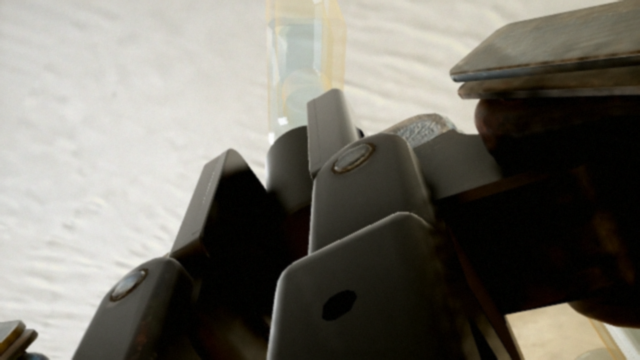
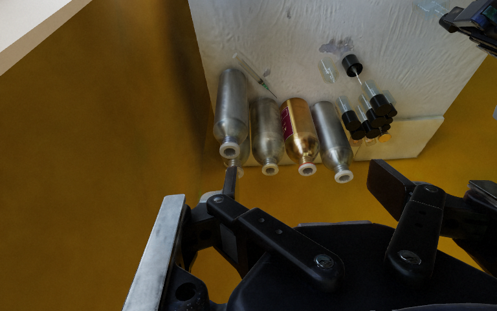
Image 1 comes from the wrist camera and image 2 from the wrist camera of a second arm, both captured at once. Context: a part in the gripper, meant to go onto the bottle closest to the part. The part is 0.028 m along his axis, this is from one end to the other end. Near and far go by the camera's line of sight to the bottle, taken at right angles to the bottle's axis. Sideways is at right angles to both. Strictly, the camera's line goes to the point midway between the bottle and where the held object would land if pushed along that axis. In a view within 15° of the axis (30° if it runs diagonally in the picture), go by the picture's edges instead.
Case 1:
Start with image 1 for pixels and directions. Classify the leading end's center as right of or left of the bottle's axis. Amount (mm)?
Left, 1.5 mm
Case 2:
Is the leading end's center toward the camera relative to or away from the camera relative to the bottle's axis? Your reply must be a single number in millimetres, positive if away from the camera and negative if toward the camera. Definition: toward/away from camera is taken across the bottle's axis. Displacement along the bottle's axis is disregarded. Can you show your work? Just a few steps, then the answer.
Image 1: leading end at [310, 165], bottle at [309, 110]
Image 2: leading end at [445, 19], bottle at [441, 13]
Let g be the gap along the axis, d the offset away from image 1's camera, and s the offset to the right in image 1
s ≈ -1.5 mm
In image 1 it looks 11.5 mm out along the axis: 0.43 g + 0.9 d + 0.01 s = 11.5
In image 2 it looks 10.2 mm out along the axis: 0.64 g - 0.39 d + 0.66 s = 10.2
Solving: g = 19.6 mm, d = 3.4 mm
Answer: 3.4
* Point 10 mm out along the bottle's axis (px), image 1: [312, 129]
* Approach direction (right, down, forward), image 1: [-0.08, -0.53, 0.84]
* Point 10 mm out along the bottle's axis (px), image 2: [445, 16]
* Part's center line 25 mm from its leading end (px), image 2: [454, 26]
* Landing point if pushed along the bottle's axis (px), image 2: [439, 14]
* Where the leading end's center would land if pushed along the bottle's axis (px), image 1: [305, 124]
